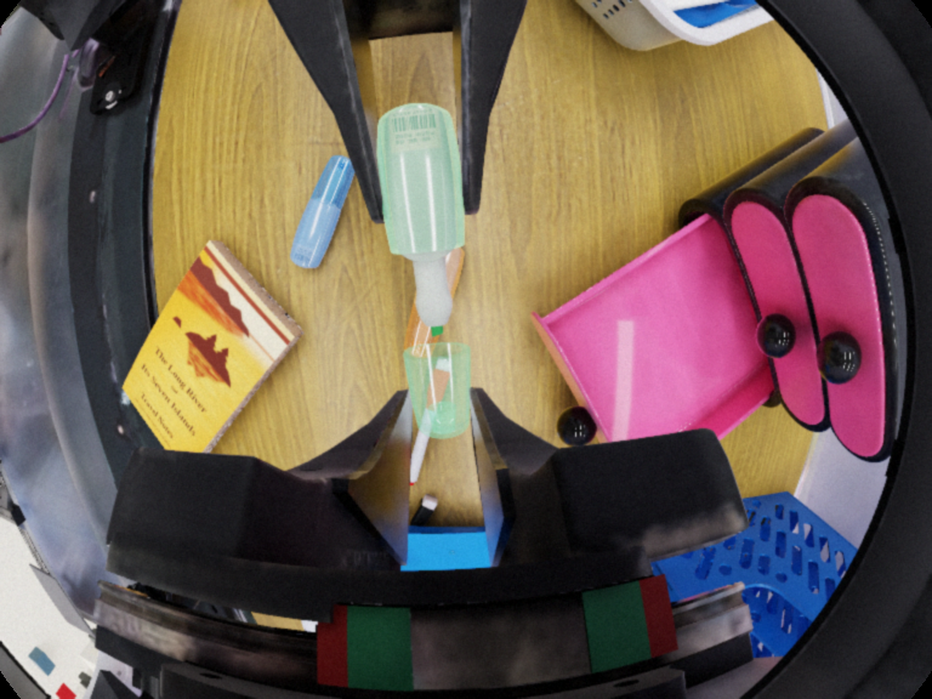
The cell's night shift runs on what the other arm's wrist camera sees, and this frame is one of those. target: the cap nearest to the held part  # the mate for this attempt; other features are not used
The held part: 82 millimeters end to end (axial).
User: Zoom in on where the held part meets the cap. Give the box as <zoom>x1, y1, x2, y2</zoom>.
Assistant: <zoom>360, 200, 530, 370</zoom>
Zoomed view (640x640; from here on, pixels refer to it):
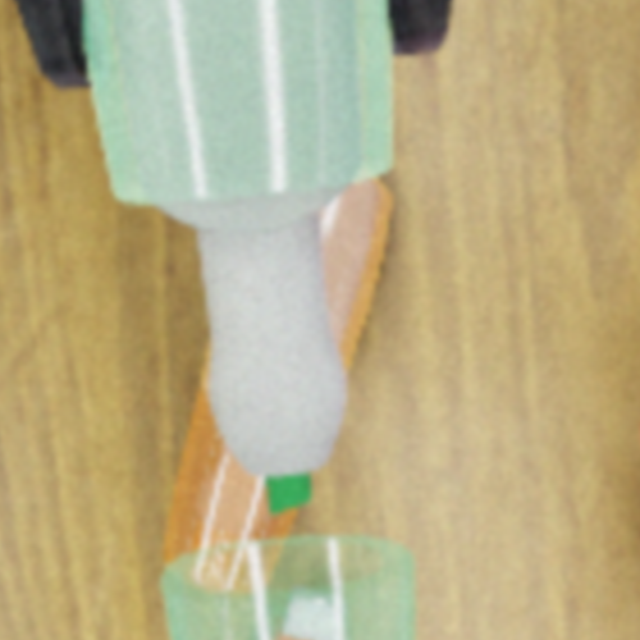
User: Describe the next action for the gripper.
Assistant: Tilt the held part's back end 3° farther from the camera, pivoting on its leading end. Shift the held part 2 mm closer to the camera. Then slide it straight in.
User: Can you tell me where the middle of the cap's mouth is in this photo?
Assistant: (287, 566)
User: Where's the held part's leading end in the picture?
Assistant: (291, 512)
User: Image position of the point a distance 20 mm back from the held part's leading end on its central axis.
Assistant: (268, 319)
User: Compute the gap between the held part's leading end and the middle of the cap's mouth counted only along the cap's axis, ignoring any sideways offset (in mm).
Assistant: 5
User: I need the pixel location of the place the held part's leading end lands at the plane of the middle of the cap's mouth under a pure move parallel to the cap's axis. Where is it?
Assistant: (295, 557)
